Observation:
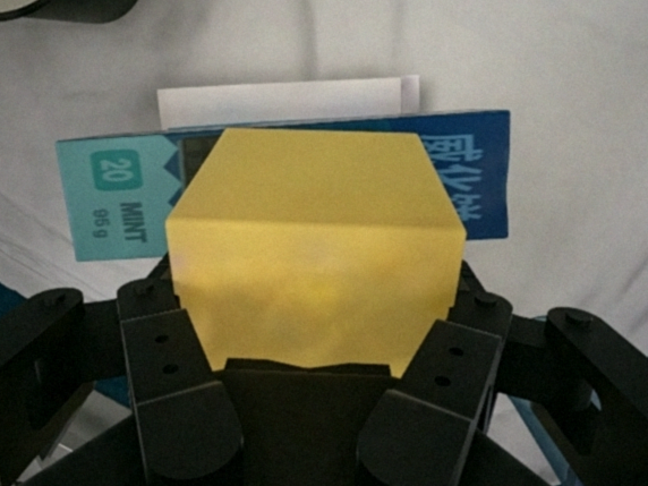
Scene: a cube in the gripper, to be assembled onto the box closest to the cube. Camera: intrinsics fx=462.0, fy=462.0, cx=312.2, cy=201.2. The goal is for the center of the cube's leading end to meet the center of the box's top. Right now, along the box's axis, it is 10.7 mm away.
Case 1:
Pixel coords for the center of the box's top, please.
[281, 190]

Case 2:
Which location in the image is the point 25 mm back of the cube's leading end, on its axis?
[316, 248]

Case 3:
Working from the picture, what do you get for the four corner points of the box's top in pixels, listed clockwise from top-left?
[52, 140], [512, 109], [509, 240], [74, 263]

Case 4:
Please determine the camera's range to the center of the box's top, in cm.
19.4 cm

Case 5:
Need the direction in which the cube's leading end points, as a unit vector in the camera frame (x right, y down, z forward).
[0.03, -0.44, 0.90]

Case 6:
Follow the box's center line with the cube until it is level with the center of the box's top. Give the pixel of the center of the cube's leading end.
[319, 208]

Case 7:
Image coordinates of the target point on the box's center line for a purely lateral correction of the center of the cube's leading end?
[278, 195]

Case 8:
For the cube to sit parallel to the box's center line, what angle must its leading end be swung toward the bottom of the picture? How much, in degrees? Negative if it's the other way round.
14.5

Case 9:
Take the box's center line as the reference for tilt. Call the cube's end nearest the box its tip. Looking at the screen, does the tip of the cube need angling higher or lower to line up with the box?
Lower

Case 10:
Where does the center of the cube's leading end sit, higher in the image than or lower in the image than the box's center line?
lower

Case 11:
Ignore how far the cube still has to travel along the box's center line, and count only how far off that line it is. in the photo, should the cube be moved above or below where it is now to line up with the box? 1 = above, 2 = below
1

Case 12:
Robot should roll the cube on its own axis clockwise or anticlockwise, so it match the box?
anticlockwise

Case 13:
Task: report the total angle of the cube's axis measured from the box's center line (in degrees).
14.5
